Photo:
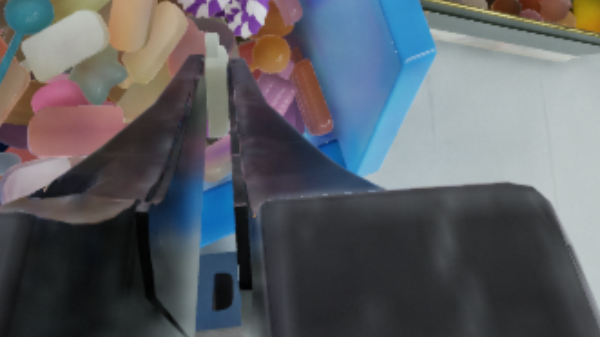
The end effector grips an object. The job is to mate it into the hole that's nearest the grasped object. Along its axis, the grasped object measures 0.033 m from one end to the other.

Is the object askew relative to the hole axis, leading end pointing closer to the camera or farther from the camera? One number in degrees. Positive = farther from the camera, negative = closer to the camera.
9
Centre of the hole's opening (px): (223, 290)
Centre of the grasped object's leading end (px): (219, 129)
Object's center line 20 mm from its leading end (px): (217, 73)
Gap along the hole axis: 58 mm
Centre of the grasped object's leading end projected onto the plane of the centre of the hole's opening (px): (227, 287)
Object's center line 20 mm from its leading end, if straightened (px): (216, 68)
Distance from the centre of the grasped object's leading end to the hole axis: 2 mm
